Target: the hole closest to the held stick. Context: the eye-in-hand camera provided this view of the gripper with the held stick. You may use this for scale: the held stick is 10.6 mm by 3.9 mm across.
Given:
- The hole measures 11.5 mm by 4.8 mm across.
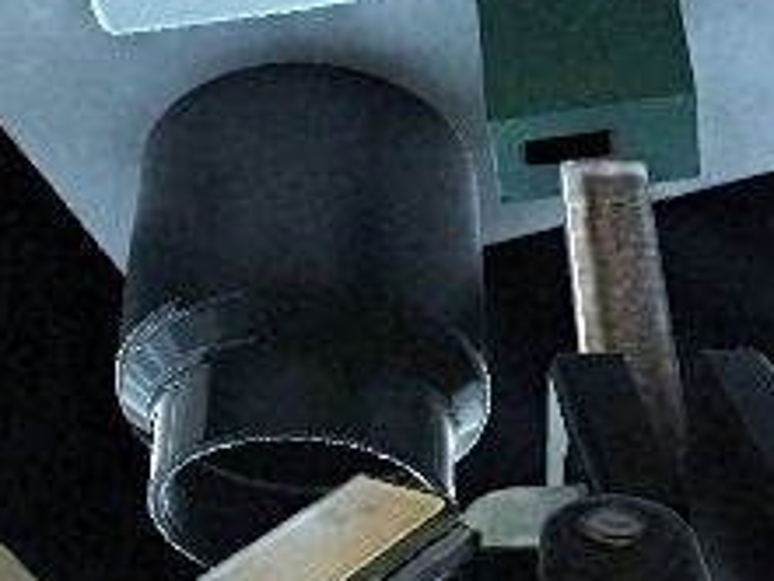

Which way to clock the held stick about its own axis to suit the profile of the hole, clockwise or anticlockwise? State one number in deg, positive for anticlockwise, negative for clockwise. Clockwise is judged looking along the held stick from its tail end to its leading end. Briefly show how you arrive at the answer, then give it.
Across its leading end, its midline runs from (558, 168) to (643, 167)
Matched to the hole, that would run from (558, 173) to (644, 161)
So it's rolled about 11° clockwise
So: 11
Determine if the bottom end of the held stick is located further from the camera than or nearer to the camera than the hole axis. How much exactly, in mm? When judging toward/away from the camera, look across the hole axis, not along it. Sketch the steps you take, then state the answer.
Leading end at (601, 167), hole at (569, 148)
Gap along the axis ≈ 8.1 mm
Pushed straight in, it lands at (594, 121)
Its miss has a component of 22.9 px nearer to the camera
Scale that way ≈ 5.43 px/mm
Offset = 22.9 / 5.43 = 4.2 mm
So: Nearer, 4.2 mm
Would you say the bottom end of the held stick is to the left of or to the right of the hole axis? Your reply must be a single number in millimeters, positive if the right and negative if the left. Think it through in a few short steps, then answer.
Leading end at (601, 167), hole at (569, 148)
Gap along the axis ≈ 8.1 mm
Pushed straight in, it lands at (594, 121)
Its miss has a component of 29.0 px to the right
Scale that way ≈ 7.88 px/mm
Offset = 29.0 / 7.88 = 3.7 mm
So: 3.7
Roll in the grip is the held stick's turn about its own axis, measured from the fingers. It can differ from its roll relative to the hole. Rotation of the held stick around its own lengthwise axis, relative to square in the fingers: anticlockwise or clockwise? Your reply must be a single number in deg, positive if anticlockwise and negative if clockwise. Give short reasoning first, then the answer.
Across its leading end, its midline runs from (558, 168) to (643, 167)
Square in the fingers, that would run from (558, 168) to (643, 167)
So it's rolled about 0°
So: 0
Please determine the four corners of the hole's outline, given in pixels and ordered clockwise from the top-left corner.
(522, 141), (612, 129), (615, 154), (526, 167)
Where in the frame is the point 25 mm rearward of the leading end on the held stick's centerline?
(623, 327)
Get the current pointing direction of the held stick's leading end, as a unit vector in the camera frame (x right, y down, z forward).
[0.00, -0.80, 0.60]
